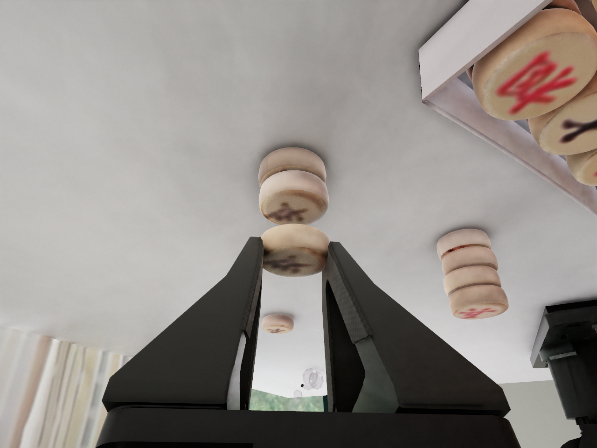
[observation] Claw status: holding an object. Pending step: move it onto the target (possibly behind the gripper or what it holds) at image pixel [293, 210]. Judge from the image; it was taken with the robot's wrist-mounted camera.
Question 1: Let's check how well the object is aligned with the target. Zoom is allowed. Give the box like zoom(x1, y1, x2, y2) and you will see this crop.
zoom(220, 170, 360, 310)
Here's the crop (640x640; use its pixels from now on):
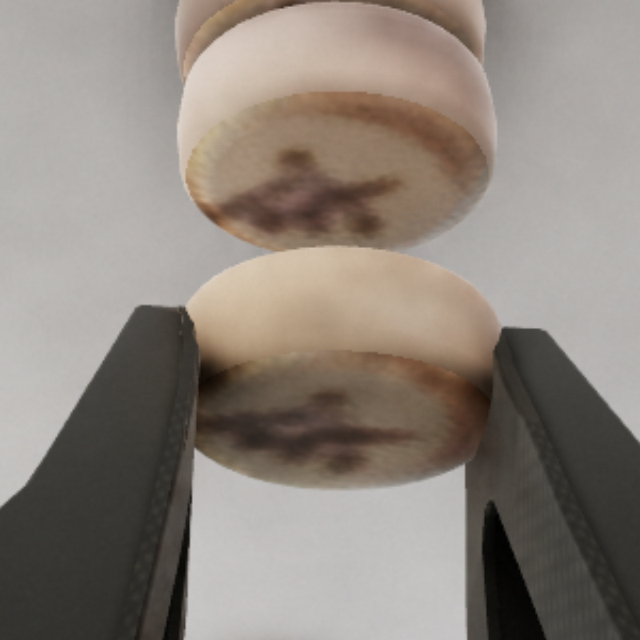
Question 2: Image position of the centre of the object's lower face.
(340, 320)
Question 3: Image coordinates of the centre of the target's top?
(337, 187)
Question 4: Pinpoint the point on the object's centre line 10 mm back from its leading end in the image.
(338, 432)
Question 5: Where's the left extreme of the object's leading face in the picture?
(180, 318)
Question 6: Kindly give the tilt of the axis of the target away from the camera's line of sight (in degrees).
57°
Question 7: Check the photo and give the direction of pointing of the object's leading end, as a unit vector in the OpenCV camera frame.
[0.01, -0.85, 0.52]
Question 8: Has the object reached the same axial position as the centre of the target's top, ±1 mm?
no
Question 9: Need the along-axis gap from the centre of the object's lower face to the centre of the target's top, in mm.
10 mm
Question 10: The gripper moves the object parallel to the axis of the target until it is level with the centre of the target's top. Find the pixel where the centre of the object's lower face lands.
(339, 212)
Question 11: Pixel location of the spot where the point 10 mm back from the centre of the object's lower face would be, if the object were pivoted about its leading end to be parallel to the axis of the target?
(341, 432)
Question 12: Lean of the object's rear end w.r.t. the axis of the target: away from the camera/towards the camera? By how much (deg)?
0°
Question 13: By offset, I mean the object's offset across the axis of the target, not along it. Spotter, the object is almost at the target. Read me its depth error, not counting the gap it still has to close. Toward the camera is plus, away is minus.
-4 mm
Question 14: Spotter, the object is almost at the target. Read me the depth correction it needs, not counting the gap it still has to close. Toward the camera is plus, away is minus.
+4 mm
